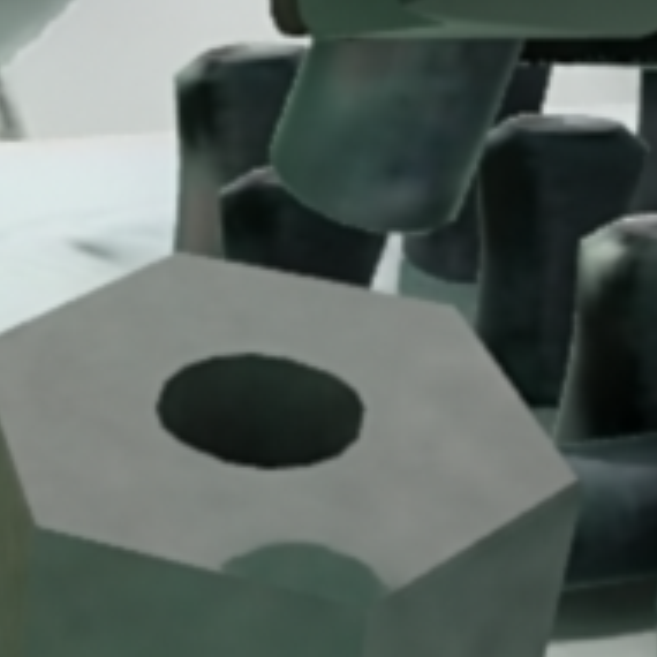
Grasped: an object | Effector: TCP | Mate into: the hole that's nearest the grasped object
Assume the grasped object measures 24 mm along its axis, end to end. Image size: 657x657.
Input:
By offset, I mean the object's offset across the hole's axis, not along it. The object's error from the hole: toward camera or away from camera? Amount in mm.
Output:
Toward camera, 5.5 mm.

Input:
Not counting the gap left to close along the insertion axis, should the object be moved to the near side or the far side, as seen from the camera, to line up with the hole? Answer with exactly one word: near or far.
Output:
far

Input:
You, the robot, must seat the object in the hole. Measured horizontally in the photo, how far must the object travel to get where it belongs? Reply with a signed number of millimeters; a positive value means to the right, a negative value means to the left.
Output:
-4.2 mm

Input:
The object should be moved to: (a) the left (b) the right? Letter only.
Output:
a

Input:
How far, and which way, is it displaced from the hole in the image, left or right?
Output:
4.2 mm right

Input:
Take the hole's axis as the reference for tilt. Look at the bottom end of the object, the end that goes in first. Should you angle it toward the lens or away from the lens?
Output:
away

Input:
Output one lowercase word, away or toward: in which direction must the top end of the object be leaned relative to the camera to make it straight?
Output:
toward

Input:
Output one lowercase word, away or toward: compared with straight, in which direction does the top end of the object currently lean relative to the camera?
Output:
away

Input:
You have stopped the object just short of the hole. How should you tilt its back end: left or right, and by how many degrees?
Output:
Left, 12°
